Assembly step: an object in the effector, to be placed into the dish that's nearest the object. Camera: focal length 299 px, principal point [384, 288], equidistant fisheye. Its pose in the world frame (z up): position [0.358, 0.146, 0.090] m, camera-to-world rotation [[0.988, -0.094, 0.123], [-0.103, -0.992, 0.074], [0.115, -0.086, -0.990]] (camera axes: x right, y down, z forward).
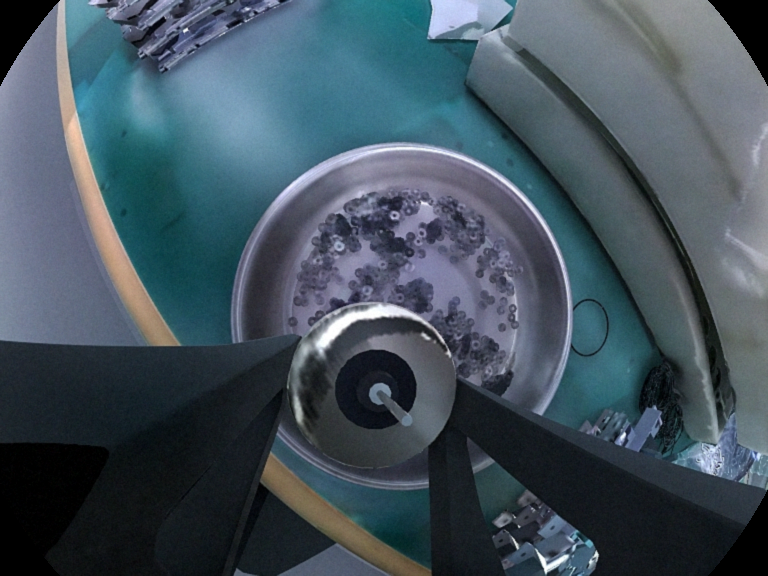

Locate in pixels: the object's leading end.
[373, 386]

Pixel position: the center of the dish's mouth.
[424, 317]

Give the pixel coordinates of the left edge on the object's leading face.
[288, 386]

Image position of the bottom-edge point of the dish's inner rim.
[420, 481]

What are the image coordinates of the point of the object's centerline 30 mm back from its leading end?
[404, 417]

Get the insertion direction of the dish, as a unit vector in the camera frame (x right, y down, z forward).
[-0.11, 0.09, 0.99]

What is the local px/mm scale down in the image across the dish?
3.0

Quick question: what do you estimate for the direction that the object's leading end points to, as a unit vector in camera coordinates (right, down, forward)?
[-0.18, 0.18, 0.97]

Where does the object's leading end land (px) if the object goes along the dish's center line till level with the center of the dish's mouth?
[365, 365]

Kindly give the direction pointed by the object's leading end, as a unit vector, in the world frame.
[-0.07, -0.08, -0.99]

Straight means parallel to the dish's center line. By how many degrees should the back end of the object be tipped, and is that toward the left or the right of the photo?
4°, toward the left.

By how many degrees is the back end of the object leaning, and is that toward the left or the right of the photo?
4°, toward the right.

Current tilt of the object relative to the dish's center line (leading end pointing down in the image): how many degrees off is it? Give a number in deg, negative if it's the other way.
5

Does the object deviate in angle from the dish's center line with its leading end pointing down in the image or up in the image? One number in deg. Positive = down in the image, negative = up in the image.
5

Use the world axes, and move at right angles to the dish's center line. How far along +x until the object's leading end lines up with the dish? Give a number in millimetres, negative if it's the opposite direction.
21.2

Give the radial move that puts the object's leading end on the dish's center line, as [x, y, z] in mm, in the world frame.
[21.2, 13.8, 0.0]

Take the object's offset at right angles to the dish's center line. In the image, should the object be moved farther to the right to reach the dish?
Yes

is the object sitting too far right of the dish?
no

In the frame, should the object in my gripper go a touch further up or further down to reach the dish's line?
up

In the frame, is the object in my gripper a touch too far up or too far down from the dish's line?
down

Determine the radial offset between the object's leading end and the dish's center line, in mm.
25.3 mm
